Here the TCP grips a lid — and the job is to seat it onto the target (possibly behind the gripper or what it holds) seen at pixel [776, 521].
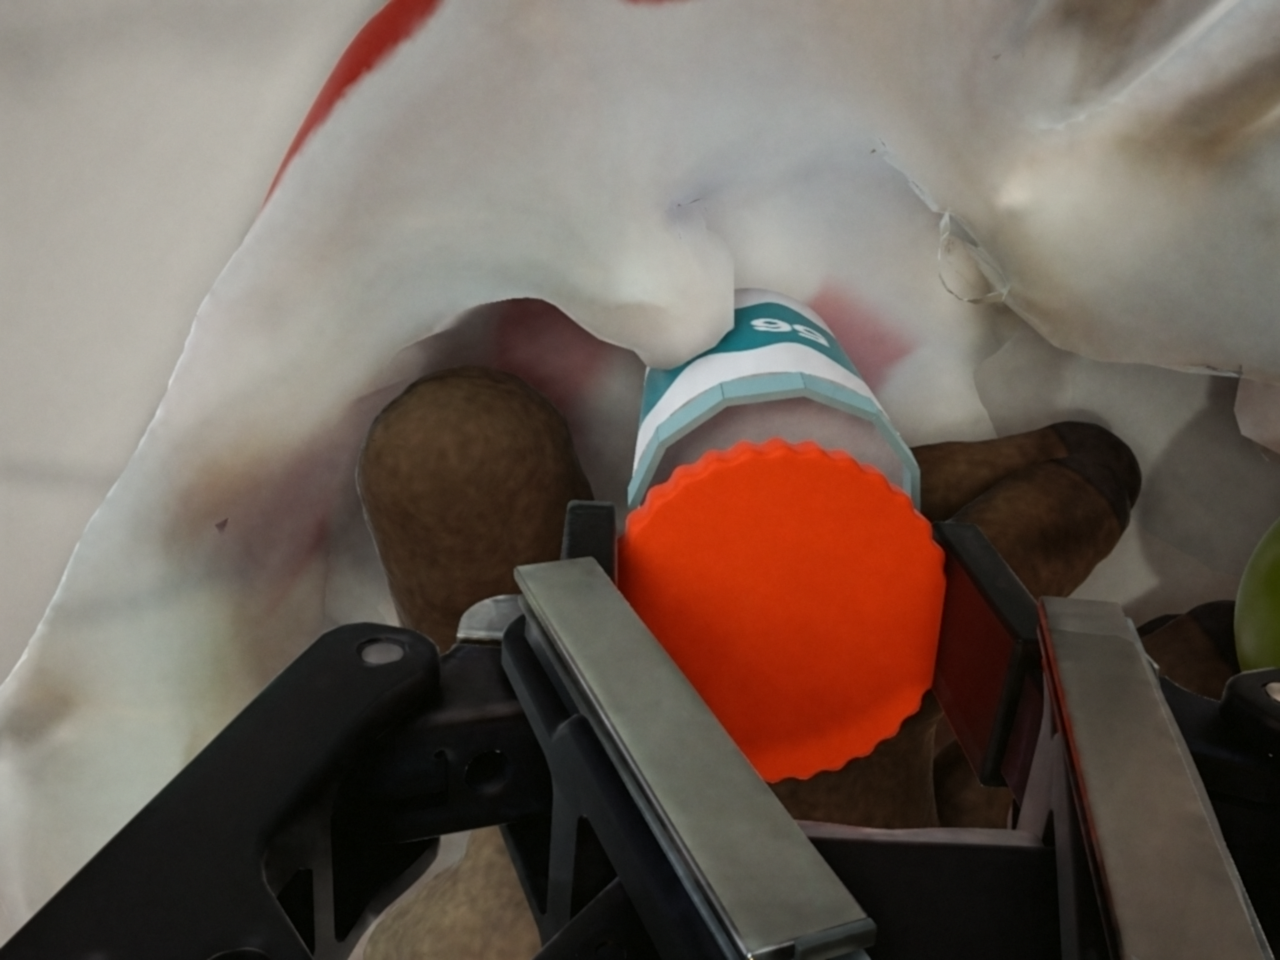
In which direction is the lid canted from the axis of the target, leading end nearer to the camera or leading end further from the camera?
Further
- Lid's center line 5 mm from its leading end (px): (775, 615)
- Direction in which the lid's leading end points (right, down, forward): [-0.04, -0.23, 0.97]
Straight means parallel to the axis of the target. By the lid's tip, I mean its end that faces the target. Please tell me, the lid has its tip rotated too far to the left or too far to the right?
Too far to the left.
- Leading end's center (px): (770, 604)
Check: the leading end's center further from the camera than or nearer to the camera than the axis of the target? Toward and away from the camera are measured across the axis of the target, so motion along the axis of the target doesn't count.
Further
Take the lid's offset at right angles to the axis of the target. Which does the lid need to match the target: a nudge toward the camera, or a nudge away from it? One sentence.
It needs a nudge toward the camera.
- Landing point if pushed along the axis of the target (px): (763, 567)
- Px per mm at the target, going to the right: 6.5
